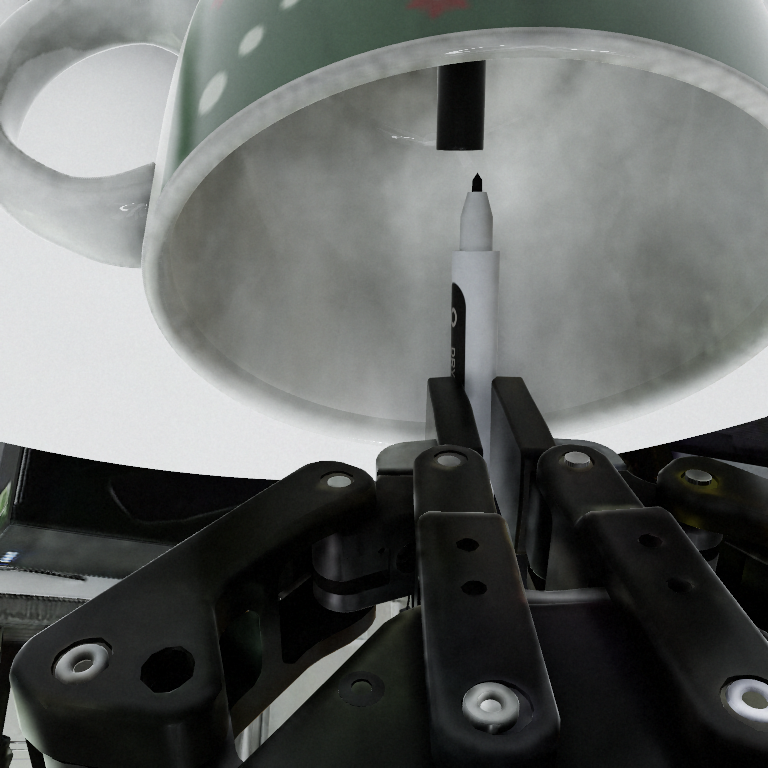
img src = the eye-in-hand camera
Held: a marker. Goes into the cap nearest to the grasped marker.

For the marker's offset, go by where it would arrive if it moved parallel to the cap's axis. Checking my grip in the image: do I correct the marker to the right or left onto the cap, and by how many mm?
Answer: Left, 3.8 mm

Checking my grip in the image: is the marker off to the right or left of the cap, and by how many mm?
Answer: Right, 3.8 mm

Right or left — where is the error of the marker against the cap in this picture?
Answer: Right

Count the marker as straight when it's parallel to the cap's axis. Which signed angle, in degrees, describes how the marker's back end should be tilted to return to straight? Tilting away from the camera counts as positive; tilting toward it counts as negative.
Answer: +5°

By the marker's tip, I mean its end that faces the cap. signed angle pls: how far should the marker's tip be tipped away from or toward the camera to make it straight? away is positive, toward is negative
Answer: -5°
